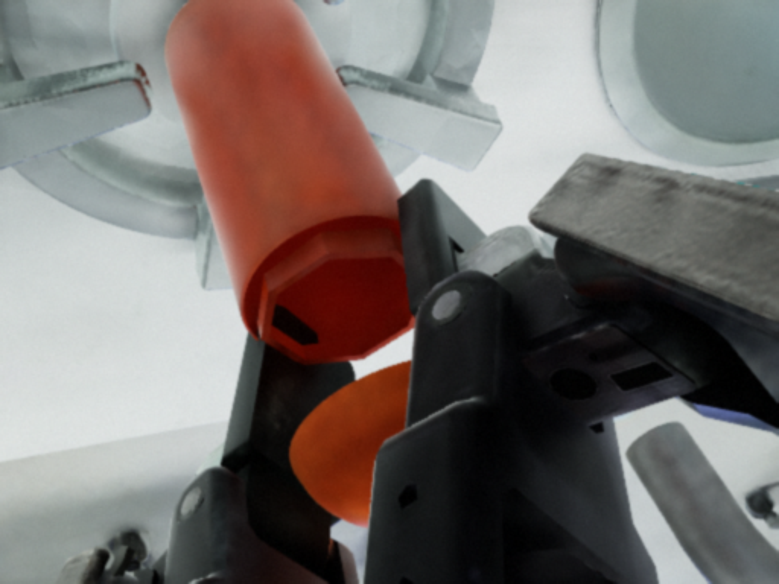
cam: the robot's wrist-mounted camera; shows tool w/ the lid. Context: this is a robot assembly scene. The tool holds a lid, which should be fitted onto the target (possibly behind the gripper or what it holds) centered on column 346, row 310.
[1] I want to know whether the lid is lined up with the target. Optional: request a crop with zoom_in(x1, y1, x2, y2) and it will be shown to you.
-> zoom_in(160, 124, 620, 584)
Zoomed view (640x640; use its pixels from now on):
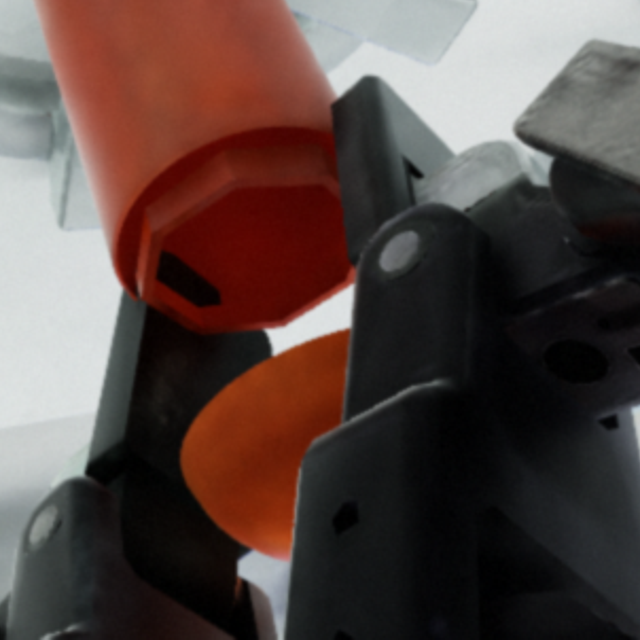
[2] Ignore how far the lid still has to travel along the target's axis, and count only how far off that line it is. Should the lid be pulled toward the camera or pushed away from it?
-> pulled
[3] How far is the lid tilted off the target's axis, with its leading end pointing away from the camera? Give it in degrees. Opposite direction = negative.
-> -1
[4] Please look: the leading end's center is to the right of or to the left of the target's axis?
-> Right
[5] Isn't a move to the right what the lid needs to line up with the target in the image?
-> No
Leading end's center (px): (338, 418)
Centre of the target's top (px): (260, 259)
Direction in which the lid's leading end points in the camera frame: [-0.28, -0.74, 0.61]
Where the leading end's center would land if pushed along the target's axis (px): (286, 266)
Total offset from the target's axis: 3.9 mm
